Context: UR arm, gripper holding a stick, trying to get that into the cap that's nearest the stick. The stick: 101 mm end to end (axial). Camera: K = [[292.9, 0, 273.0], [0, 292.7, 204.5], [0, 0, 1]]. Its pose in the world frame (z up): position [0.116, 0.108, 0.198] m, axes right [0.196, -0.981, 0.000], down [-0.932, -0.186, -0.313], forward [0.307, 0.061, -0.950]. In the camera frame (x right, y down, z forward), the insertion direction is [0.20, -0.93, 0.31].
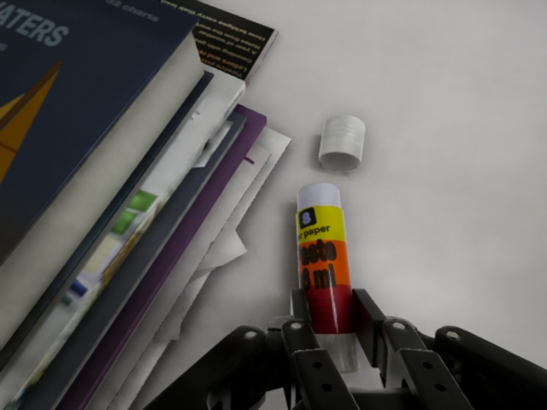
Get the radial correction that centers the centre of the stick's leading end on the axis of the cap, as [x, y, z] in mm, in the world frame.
[0.0, -12.1, -7.6]
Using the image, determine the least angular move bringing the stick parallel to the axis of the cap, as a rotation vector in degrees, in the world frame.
[0, -3, -12]
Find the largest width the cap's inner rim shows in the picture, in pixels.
40 px
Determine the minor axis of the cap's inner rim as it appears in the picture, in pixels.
19 px
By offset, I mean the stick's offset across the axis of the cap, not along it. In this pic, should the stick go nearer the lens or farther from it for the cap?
Farther
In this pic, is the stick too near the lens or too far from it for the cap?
Too near
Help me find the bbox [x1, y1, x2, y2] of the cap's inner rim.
[319, 152, 359, 171]
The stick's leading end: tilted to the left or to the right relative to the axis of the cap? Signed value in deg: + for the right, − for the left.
-12
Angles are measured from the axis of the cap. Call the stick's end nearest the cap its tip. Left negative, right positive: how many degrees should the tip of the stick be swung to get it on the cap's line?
12°
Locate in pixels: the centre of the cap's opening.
(339, 162)
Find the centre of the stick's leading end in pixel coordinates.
(317, 190)
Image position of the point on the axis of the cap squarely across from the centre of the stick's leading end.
(333, 197)
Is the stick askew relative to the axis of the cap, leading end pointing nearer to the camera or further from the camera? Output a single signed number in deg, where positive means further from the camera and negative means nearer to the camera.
1
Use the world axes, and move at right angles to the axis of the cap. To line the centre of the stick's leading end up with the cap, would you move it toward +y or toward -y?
-y
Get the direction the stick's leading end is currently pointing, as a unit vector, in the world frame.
[0.98, 0.21, -0.05]
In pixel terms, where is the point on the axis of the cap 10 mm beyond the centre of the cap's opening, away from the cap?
(337, 175)
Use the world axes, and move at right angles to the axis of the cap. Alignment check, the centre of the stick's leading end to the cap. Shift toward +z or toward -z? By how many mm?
-z, 8 mm
